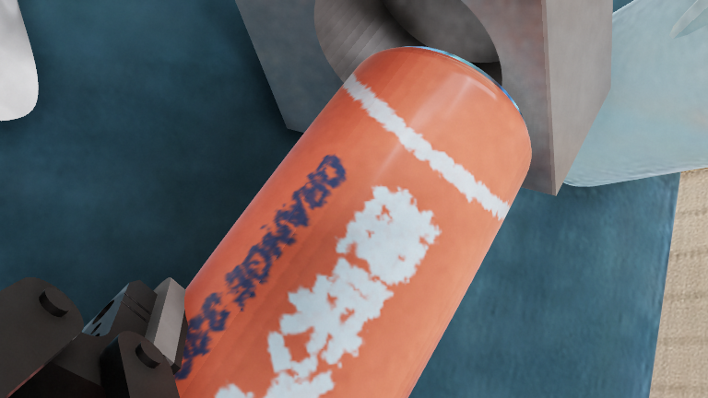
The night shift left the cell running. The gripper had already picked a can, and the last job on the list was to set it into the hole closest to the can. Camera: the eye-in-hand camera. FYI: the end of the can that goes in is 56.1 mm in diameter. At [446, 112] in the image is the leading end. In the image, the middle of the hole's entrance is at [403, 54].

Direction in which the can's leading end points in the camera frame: [0.51, -0.75, 0.42]
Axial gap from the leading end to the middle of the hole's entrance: 2.4 mm
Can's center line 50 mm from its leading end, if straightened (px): [358, 247]
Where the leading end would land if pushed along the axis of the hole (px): [450, 106]

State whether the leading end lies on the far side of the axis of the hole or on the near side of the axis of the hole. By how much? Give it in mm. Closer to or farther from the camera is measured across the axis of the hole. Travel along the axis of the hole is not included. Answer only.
Far side, 6.7 mm

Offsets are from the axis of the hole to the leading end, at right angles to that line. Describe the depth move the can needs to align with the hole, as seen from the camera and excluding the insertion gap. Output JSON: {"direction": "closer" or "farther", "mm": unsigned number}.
{"direction": "closer", "mm": 6.7}

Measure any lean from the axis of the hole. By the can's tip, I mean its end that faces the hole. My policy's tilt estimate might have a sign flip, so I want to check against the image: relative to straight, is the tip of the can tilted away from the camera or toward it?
The tip is tilted toward the camera.
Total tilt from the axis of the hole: 5°
